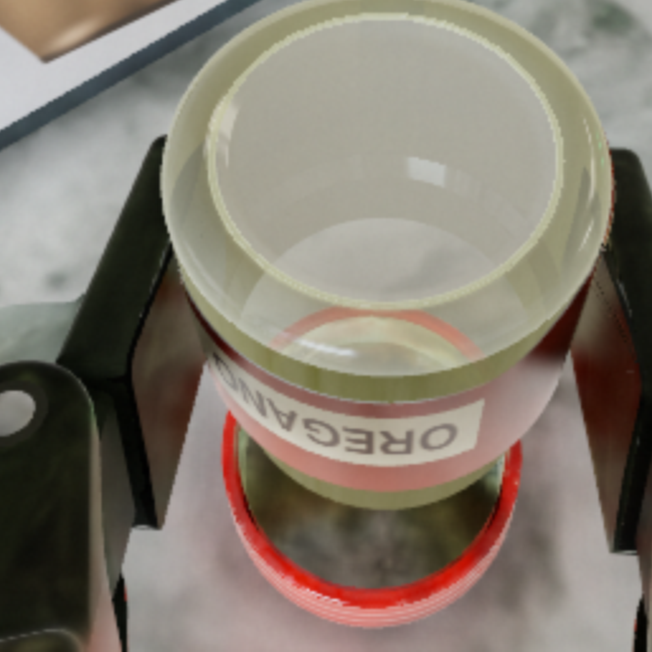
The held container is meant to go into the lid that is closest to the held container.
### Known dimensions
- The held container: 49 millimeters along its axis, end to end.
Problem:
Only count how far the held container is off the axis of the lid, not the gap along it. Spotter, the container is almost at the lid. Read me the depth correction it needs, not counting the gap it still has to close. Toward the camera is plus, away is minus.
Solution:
+5 mm
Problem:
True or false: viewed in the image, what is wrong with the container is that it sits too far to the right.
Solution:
True
